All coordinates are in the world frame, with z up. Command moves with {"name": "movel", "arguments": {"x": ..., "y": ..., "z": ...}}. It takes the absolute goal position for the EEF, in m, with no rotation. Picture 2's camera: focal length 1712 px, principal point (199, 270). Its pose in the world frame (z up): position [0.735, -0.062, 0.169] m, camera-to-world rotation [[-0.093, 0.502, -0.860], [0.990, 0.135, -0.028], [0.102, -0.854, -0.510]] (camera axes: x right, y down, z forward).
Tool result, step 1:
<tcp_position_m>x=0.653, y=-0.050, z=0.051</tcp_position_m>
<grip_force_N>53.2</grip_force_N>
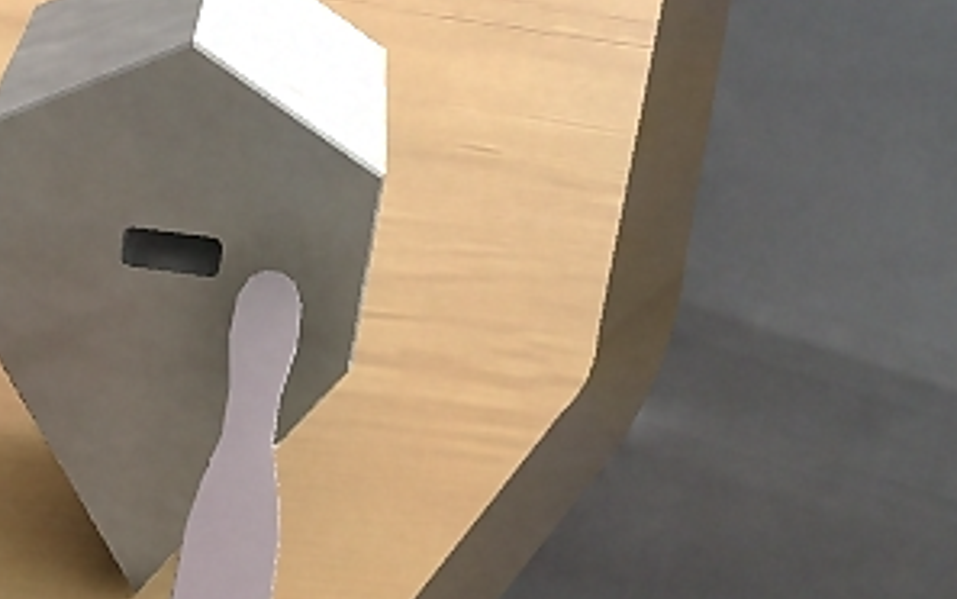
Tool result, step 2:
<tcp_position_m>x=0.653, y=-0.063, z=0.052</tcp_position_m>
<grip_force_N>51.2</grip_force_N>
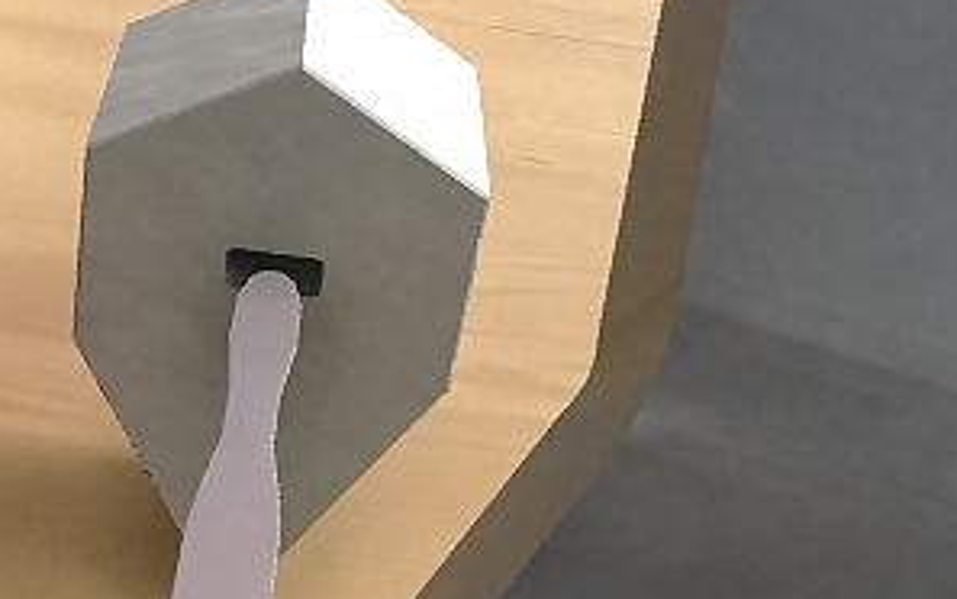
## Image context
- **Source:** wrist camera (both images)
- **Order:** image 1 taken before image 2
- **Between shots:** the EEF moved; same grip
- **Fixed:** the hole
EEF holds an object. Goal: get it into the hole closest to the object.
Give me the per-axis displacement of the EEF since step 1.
x=0.000, y=-0.013, z=0.001

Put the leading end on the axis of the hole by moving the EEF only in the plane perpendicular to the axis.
{"name": "movel", "arguments": {"x": 0.653, "y": -0.063, "z": 0.048}}
